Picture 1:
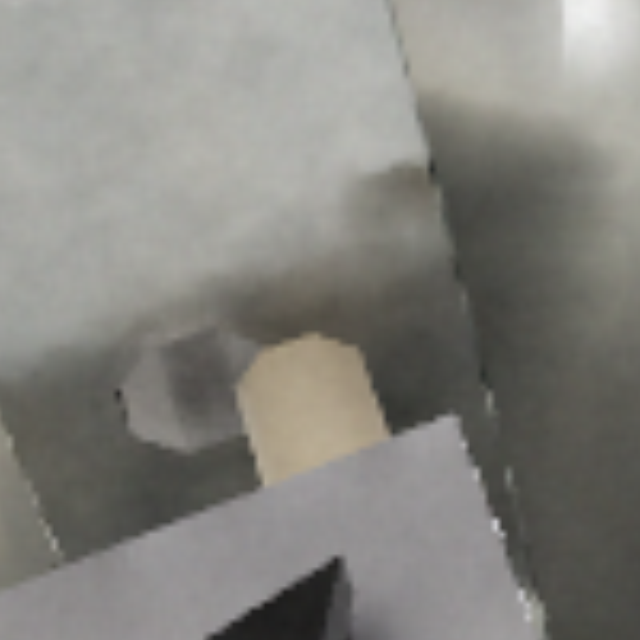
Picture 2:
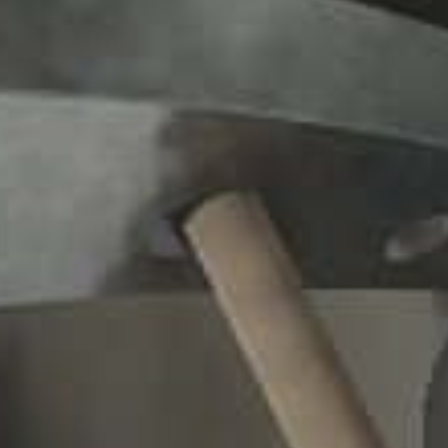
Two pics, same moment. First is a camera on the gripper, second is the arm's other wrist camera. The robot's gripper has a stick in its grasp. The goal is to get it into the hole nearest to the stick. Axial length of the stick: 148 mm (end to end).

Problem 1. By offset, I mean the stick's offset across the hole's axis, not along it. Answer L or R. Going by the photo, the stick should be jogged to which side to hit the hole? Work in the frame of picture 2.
L
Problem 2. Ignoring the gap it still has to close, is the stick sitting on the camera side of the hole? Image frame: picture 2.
Yes
